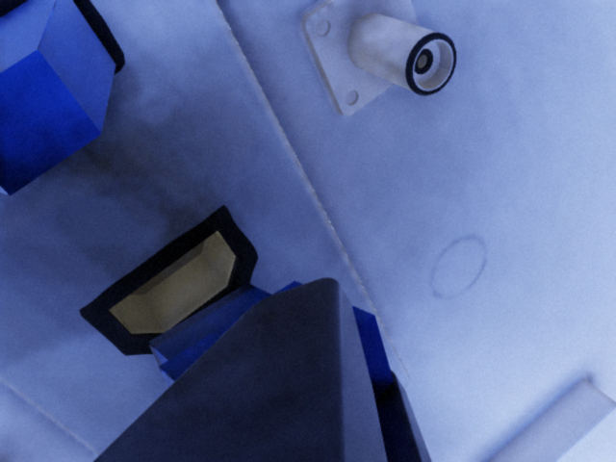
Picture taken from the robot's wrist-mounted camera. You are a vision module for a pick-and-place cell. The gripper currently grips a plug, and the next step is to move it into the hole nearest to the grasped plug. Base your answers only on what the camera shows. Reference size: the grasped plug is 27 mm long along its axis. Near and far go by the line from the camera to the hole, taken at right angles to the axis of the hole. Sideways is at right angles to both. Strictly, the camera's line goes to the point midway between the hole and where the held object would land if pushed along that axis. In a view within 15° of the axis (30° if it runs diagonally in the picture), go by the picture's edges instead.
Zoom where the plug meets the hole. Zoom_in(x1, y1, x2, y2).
zoom_in(80, 190, 350, 460)
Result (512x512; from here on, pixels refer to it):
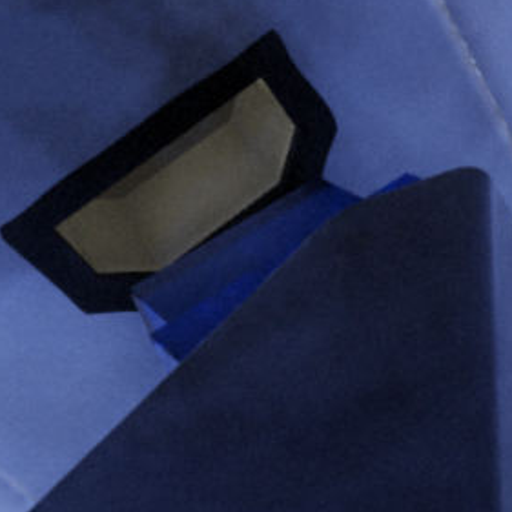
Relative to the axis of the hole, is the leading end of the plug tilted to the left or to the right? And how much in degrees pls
12 degrees left
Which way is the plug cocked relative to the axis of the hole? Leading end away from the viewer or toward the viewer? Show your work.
Leading end at [245, 273]
10 mm back along its center line: [311, 317]
If it were straight, that would be at [298, 354]
The difference has a component of 18.6 px toward the viewer
At about 10.06 px/mm, that's 18.6 / 10.06 = 1.8 mm
Its rear end leans asin(1.8 / 10) = 10° that way, so its leading end points away from the viewer
Answer: away
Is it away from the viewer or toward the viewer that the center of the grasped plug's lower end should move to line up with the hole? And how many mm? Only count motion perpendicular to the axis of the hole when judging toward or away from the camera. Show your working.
Leading end at [245, 273], hole at [188, 192]
Gap along the axis ≈ 4.0 mm
Pushed straight in, it lands at [226, 244]
Its miss has a component of 63.2 px away from the viewer
Scale that way ≈ 10.1 px/mm
Offset = 63.2 / 10.1 = 6.3 mm
Answer: 6.3 mm toward
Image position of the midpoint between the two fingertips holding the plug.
[453, 278]
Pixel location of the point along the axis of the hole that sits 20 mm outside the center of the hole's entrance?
[295, 356]
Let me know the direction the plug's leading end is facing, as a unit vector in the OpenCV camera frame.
[-0.58, -0.18, 0.79]
